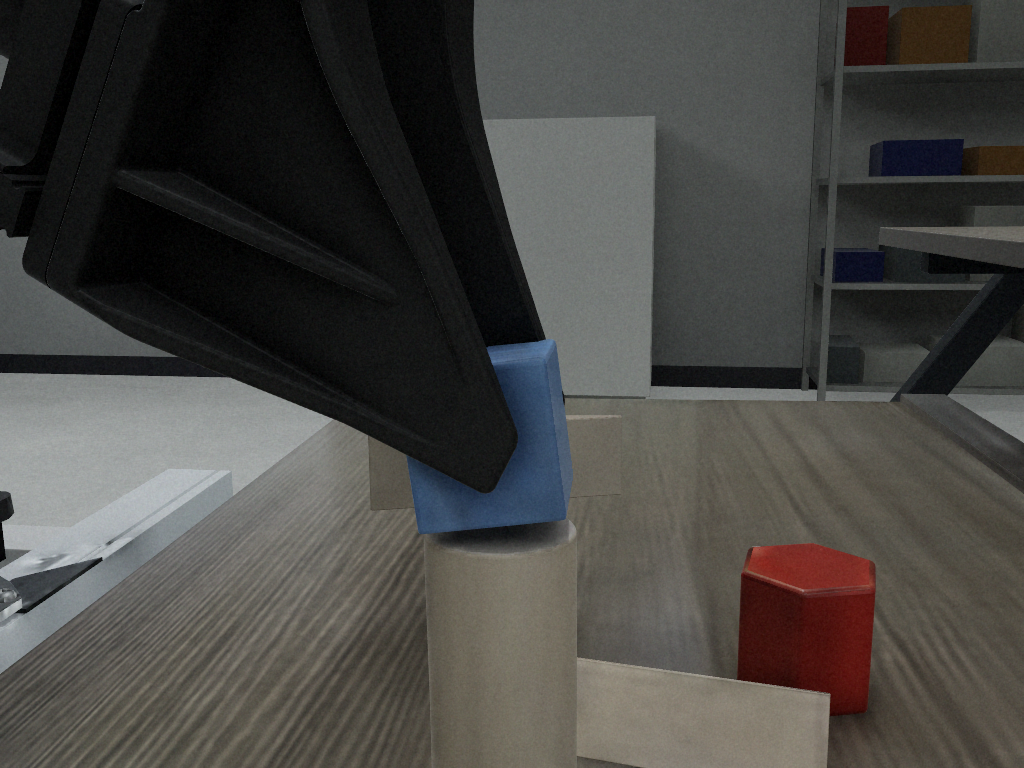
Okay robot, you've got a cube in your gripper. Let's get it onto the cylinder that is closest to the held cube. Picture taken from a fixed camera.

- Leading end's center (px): [501, 504]
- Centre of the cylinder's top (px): [500, 526]
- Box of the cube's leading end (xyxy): [417, 477, 574, 535]
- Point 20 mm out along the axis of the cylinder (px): [499, 425]
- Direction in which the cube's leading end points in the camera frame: [0.13, 0.98, 0.15]
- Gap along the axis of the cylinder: 4.1 mm
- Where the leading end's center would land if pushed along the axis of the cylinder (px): [501, 524]
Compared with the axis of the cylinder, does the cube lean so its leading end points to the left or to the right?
Right
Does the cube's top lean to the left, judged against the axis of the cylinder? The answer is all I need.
Yes
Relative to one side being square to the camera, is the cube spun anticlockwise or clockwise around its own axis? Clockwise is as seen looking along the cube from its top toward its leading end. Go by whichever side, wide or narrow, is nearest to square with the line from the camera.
Clockwise
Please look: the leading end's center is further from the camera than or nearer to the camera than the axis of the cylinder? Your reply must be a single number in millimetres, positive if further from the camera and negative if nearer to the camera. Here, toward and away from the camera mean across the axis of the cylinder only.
0.7
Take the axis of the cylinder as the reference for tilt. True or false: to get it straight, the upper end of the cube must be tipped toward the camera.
True
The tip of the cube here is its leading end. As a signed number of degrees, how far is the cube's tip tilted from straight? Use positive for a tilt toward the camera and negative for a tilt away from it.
+2°
